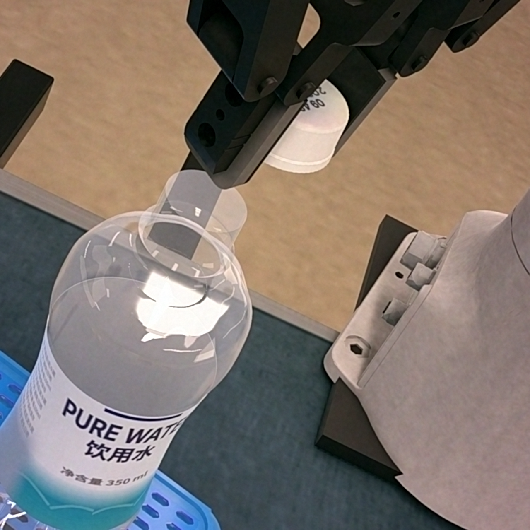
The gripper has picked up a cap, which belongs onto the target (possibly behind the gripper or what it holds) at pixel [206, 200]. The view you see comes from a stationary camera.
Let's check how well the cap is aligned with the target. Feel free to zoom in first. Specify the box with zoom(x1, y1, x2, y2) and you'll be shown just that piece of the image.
zoom(160, 70, 410, 320)
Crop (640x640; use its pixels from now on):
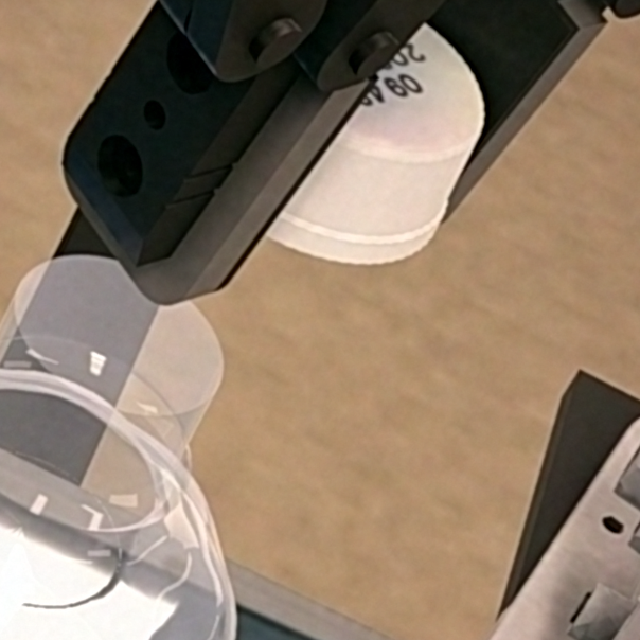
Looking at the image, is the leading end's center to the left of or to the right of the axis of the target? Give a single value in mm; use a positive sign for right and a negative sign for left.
9.8
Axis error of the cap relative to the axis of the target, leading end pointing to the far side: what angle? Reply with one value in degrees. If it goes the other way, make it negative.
-1
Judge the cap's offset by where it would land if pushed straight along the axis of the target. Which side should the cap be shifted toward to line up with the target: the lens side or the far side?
the lens side
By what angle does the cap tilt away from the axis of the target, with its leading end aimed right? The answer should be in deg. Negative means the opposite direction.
1
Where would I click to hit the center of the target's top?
(120, 334)
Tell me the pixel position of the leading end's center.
(307, 168)
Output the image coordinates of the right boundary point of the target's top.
(219, 386)
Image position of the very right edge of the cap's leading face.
(434, 232)
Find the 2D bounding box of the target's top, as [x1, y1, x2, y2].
[14, 256, 223, 415]
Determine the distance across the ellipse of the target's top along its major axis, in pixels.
225 px
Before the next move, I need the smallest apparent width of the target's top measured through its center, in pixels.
140 px
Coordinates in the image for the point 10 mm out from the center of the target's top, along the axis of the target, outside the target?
(152, 270)
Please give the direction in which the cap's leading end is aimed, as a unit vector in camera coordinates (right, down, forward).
[-0.37, 0.69, 0.62]
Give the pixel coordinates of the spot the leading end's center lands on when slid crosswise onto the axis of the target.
(214, 149)
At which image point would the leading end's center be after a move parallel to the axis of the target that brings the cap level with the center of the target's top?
(210, 350)
